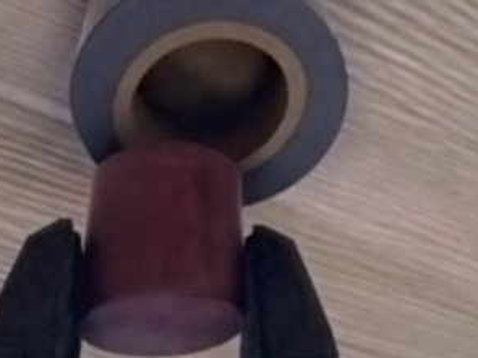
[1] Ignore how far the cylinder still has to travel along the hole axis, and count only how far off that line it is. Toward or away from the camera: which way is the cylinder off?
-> Away from the camera

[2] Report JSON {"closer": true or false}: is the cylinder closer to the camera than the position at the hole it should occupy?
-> {"closer": false}

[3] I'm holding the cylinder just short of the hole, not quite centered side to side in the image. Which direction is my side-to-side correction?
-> Rightward.

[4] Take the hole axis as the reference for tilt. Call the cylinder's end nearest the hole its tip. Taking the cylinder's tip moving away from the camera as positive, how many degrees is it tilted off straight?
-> -17°
